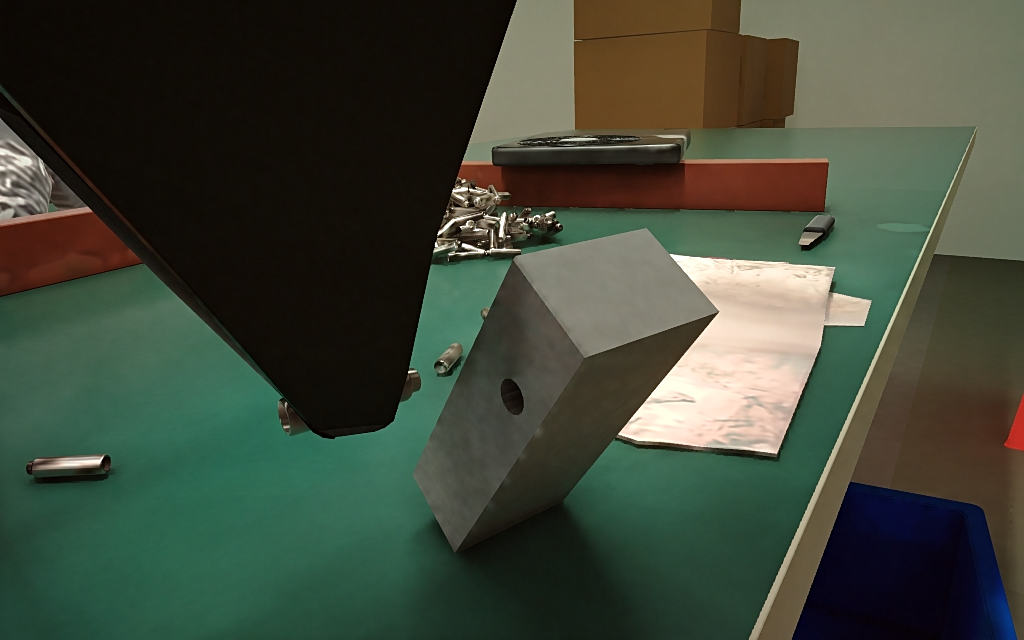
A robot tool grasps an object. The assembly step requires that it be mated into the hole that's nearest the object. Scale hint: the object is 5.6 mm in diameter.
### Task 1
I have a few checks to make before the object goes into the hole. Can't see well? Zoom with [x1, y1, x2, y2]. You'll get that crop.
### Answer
[220, 160, 600, 540]
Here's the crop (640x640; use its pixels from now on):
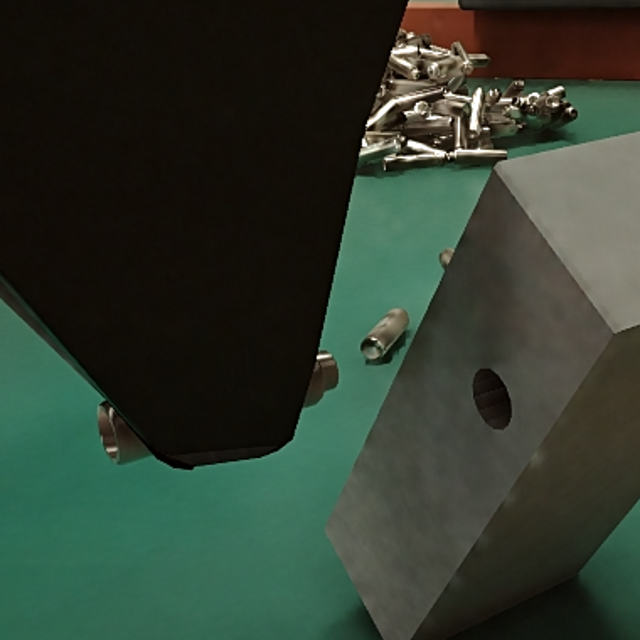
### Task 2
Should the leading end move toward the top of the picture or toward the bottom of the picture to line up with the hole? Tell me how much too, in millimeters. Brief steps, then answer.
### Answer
Leading end at (331, 368), hole at (491, 399)
Gap along the axis ≈ 18.7 mm
Pushed straight in, it lands at (491, 319)
Its miss has a component of 75.9 px toward the top of the picture
Scale that way ≈ 9.73 px/mm
Offset = 75.9 / 9.73 = 7.8 mm
=> Down, 7.8 mm
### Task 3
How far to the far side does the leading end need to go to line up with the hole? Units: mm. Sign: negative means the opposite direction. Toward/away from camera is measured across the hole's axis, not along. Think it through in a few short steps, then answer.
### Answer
Leading end at (331, 368), hole at (491, 399)
Gap along the axis ≈ 18.7 mm
Pushed straight in, it lands at (491, 319)
Its miss has a component of 24.3 px to the near side
Scale that way ≈ 5.32 px/mm
Offset = 24.3 / 5.32 = 4.6 mm
=> 4.6
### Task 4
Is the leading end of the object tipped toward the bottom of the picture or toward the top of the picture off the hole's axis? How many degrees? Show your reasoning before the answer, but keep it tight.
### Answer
Leading end at (331, 368)
20 mm back along its center line: (119, 431)
If it were straight, that would be at (121, 433)
The difference has a component of 2.6 px toward the top of the picture
At about 12.0 px/mm, that's 2.6 / 12.0 = 0.2 mm
Its tail end leans asin(0.2 / 20) = 1° that way, so its leading end points toward the bottom of the picture
=> Down, 1 deg
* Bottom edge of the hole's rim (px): (501, 430)
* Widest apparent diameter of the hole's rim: 65 px
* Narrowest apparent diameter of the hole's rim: 35 px
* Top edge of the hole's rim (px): (481, 368)
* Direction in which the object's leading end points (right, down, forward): [0.81, -0.22, 0.55]
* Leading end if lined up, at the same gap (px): (336, 454)
